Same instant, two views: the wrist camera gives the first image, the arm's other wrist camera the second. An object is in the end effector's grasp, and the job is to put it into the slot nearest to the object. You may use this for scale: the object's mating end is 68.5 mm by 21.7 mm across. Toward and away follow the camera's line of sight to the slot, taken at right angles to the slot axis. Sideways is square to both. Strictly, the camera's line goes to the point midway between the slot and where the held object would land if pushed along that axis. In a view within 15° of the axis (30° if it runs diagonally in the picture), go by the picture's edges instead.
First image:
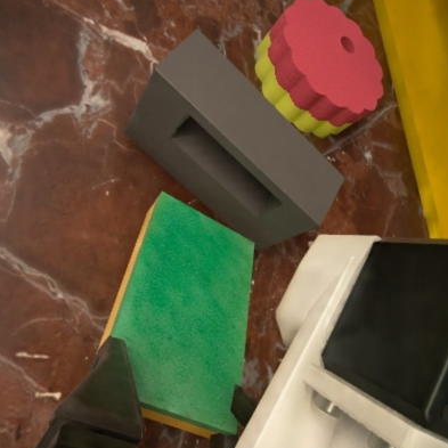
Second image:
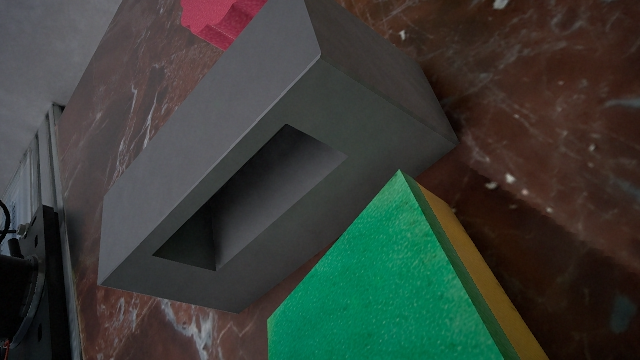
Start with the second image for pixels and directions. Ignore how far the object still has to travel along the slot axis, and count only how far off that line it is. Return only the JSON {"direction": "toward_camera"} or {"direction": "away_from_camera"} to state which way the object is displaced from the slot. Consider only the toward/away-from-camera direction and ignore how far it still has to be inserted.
{"direction": "away_from_camera"}
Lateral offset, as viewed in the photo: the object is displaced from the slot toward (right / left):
Right
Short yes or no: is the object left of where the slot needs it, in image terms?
No
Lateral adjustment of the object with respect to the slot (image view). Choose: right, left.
Left
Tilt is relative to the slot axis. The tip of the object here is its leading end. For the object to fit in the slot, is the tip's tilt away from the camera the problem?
Yes
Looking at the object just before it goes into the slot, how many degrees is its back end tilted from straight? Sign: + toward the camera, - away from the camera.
+22°
